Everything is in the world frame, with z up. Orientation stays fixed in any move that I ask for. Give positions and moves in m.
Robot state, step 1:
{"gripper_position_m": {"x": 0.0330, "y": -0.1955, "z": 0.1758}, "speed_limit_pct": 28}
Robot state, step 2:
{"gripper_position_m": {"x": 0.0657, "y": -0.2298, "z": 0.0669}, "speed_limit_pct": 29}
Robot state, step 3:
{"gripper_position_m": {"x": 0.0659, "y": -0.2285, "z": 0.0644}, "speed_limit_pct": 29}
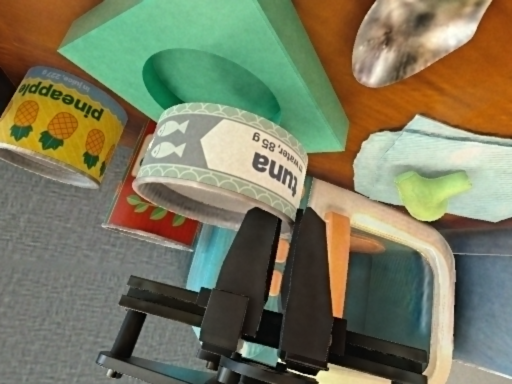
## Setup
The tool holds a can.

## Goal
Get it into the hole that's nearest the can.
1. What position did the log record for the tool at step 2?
{"x": 0.0657, "y": -0.2298, "z": 0.0669}
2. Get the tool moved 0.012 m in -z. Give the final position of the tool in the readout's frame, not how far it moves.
{"x": 0.0659, "y": -0.2285, "z": 0.0524}
